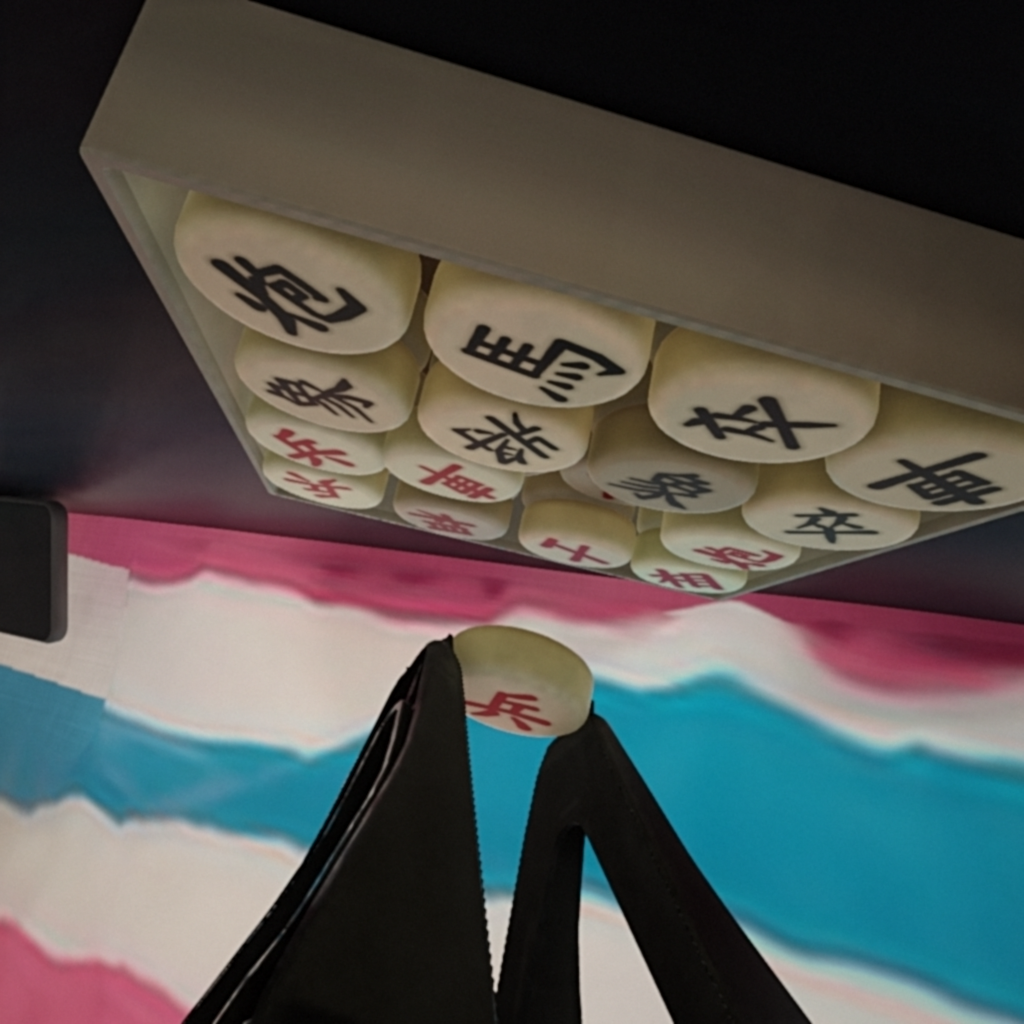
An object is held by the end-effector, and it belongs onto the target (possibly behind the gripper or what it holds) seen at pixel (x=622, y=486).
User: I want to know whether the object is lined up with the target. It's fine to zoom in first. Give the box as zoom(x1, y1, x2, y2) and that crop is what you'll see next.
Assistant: zoom(280, 330, 730, 780)
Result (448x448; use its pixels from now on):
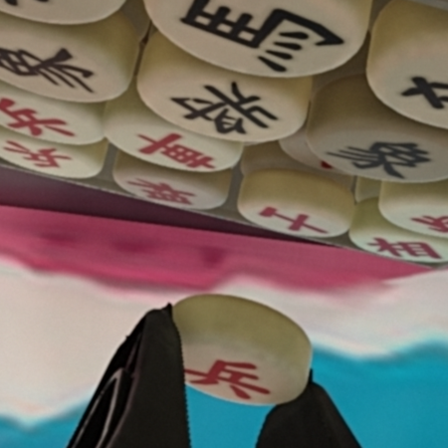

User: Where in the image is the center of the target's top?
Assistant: [341, 155]

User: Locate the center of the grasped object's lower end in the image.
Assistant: [240, 328]

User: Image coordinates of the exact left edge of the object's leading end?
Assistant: [170, 310]

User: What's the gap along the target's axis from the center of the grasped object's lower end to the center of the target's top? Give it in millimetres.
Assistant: 38 mm

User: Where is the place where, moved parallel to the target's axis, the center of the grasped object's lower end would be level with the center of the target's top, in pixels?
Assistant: [279, 131]

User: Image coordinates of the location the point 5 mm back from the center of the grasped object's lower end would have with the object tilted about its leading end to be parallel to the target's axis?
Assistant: [235, 356]

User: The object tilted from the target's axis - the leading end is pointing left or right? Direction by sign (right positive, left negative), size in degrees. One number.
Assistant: +2.8

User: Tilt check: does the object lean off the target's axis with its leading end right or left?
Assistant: Right

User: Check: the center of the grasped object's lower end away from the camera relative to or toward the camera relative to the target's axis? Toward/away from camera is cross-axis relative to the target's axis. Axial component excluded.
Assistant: Toward

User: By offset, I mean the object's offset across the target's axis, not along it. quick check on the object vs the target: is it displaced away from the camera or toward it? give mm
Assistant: toward the camera, 7 mm

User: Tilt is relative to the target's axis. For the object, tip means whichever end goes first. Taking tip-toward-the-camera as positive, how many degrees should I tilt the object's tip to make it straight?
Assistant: 20.3 degrees

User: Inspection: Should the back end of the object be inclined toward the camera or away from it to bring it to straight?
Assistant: The back end should be inclined 20.3° away from the camera.

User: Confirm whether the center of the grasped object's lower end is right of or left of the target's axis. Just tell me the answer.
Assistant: Left

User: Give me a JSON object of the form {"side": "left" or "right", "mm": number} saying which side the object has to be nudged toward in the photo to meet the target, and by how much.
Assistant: {"side": "right", "mm": 13}
